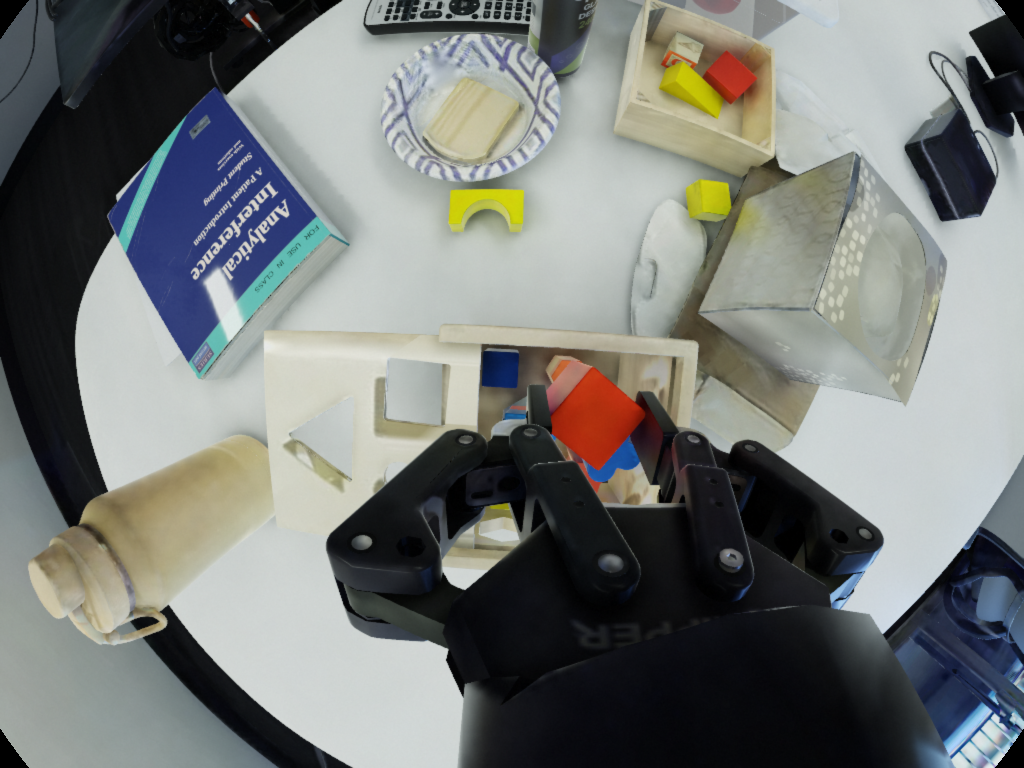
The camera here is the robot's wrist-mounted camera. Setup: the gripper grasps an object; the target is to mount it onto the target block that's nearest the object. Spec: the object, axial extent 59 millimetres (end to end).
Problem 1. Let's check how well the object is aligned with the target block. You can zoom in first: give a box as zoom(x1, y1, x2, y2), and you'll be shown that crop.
zoom(490, 330, 650, 490)
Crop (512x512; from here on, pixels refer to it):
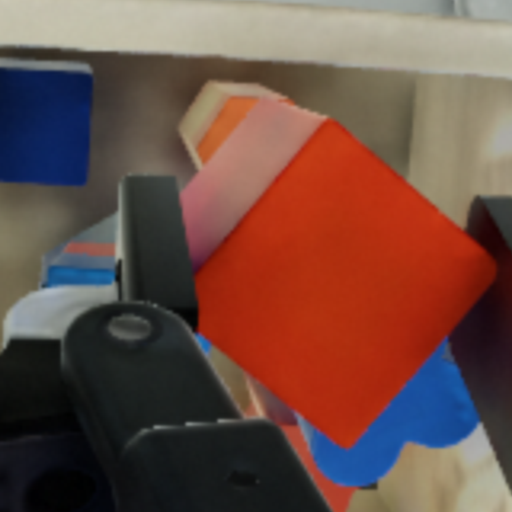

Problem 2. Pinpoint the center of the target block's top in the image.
[258, 153]

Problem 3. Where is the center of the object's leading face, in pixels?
[274, 219]

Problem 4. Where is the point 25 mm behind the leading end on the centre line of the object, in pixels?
[300, 243]

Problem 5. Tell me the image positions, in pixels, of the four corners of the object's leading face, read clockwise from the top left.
[265, 89], [400, 205], [282, 346], [145, 233]

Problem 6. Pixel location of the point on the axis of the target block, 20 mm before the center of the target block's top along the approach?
[272, 164]

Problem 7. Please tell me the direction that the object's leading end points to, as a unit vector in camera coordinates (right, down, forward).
[0.00, -0.10, 0.99]

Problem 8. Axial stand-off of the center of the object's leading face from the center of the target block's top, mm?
Unclear from nearly end-on: about 62 to 93 mm. A side view would help.

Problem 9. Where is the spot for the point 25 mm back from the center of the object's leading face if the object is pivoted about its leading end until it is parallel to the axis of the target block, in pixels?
[300, 248]

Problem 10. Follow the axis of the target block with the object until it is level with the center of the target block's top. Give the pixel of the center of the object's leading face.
[218, 157]

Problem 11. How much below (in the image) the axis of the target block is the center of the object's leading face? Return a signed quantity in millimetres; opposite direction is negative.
1.0

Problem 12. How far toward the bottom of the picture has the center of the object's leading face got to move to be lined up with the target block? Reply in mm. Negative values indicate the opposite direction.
-1.0

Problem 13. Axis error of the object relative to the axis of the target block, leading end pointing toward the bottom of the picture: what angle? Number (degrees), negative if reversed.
2

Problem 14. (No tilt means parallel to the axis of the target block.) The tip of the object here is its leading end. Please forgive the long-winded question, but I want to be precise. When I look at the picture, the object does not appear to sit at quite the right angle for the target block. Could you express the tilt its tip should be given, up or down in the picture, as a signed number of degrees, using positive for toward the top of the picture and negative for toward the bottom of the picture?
+2°
